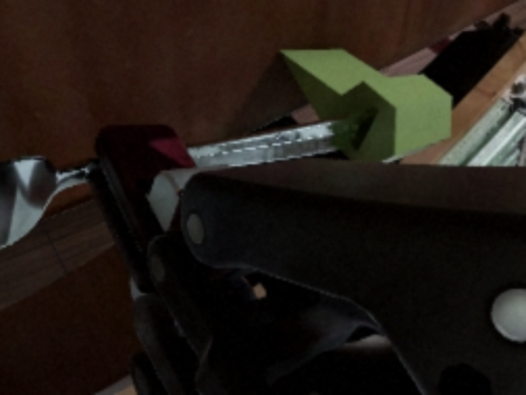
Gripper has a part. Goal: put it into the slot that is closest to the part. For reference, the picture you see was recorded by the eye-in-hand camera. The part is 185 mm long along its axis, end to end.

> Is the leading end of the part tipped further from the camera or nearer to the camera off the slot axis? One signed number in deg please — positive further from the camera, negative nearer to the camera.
5
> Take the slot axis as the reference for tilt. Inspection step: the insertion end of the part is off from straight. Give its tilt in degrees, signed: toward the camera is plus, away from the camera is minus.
-5°
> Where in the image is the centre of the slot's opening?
[362, 126]
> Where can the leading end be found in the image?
[357, 128]
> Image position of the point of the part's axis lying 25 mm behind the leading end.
[318, 136]
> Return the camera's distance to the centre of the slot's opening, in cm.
18.9 cm
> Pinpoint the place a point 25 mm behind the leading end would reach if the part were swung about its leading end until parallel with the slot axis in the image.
[314, 137]
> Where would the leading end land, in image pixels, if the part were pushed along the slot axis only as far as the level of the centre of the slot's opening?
[359, 127]
